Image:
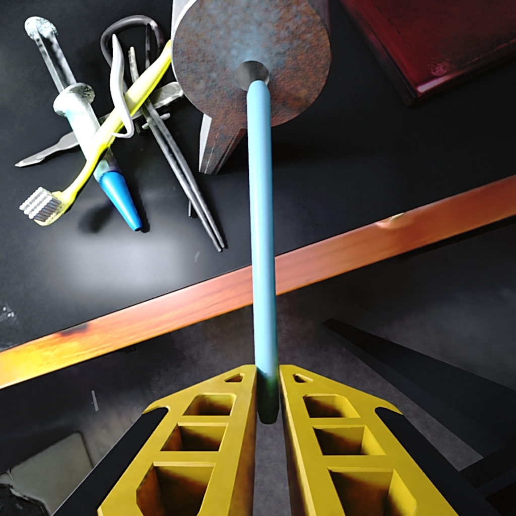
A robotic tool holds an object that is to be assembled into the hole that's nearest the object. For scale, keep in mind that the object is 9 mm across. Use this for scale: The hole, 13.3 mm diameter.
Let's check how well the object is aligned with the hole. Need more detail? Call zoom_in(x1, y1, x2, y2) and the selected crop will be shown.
zoom_in(190, 60, 340, 210)
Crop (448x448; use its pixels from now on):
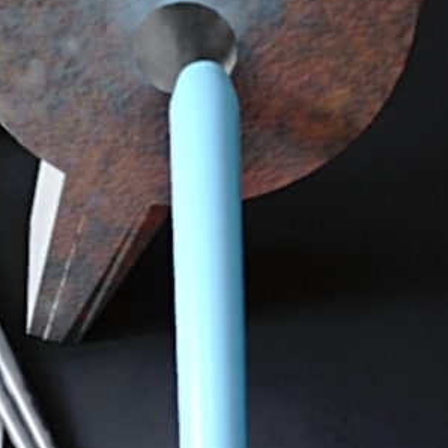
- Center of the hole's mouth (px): [185, 51]
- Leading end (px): [203, 82]
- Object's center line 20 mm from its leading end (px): [208, 225]
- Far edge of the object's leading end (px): [203, 105]
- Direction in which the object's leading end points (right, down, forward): [-0.03, -0.99, 0.10]
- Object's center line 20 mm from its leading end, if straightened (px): [205, 218]
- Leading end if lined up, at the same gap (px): [185, 62]
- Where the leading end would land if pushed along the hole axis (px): [203, 72]

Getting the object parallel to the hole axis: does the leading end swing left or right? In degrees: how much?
1° right

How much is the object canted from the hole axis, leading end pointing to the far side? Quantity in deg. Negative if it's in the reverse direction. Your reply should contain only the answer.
-4

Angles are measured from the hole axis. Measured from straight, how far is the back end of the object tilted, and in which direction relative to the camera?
4°, away from the camera

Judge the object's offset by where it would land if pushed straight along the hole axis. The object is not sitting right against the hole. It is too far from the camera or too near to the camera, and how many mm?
Too far from the camera, by 3.1 mm.

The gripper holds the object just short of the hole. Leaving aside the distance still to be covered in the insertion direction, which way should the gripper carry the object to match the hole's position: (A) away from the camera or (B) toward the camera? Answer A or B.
B

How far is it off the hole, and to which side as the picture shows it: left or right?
2.4 mm to the right

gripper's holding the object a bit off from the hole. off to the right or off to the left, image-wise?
to the right
